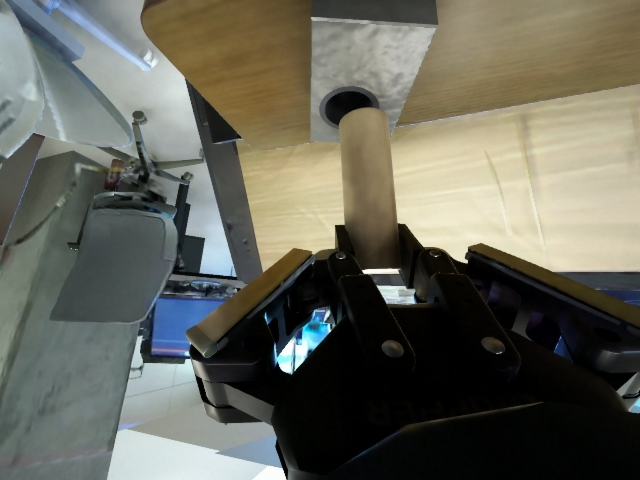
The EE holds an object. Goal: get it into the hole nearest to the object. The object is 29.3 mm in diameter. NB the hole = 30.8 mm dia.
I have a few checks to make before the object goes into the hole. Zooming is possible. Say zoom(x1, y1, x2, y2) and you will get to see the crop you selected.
zoom(210, 20, 490, 300)
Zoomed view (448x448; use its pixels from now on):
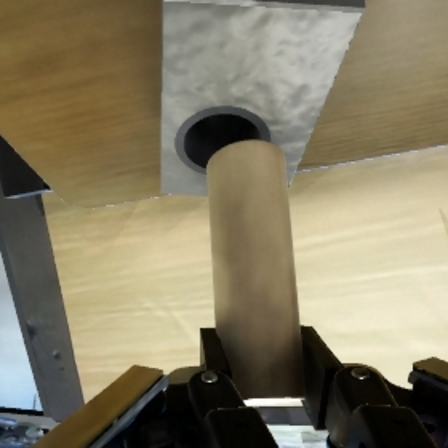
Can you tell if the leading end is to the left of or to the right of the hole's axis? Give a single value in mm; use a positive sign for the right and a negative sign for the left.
+9
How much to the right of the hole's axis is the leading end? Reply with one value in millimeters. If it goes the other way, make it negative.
+9
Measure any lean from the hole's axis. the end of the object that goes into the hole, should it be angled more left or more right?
right
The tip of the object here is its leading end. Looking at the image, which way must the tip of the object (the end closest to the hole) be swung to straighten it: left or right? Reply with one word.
right
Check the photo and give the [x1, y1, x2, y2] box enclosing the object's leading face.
[206, 138, 285, 184]
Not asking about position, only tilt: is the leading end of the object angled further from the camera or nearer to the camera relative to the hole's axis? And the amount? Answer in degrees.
7° nearer
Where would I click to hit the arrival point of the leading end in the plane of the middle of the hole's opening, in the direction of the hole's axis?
(245, 136)
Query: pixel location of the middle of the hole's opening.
(222, 144)
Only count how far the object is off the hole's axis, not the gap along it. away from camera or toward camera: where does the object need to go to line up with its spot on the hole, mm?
away from camera, 4 mm
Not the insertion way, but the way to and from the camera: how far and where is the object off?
4 mm too close to the camera
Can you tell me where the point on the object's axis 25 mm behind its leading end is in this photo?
(249, 225)
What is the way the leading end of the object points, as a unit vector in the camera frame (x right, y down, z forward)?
[-0.04, -0.98, 0.18]
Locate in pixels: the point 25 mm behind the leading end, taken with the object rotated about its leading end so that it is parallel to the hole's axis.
(245, 221)
